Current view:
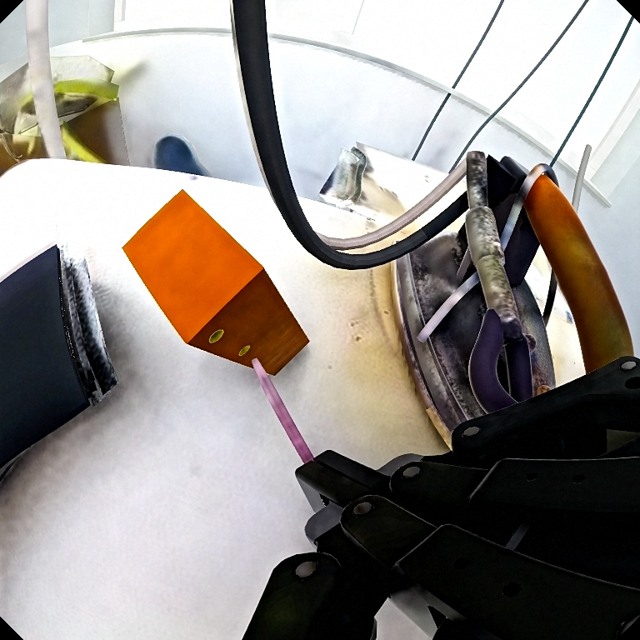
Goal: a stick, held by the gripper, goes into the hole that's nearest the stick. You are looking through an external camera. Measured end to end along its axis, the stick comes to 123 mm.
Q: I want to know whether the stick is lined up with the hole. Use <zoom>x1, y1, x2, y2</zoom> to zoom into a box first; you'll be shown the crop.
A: <zoom>220, 330, 320, 430</zoom>
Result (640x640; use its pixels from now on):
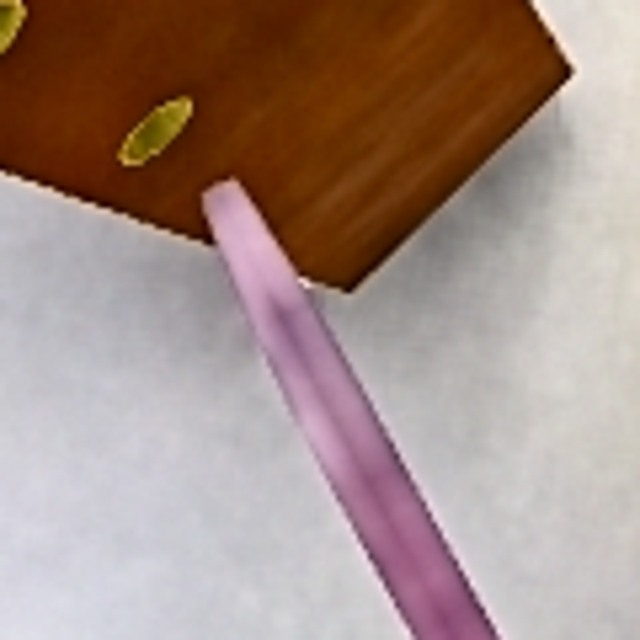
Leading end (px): [217, 188]
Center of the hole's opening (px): [156, 131]
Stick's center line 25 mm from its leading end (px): [421, 575]
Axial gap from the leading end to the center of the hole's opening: 5 mm
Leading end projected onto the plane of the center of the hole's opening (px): [163, 128]

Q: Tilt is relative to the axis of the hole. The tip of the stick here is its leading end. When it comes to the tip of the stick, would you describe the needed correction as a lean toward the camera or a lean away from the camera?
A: Away

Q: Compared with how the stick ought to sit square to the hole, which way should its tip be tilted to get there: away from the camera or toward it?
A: Away from the camera
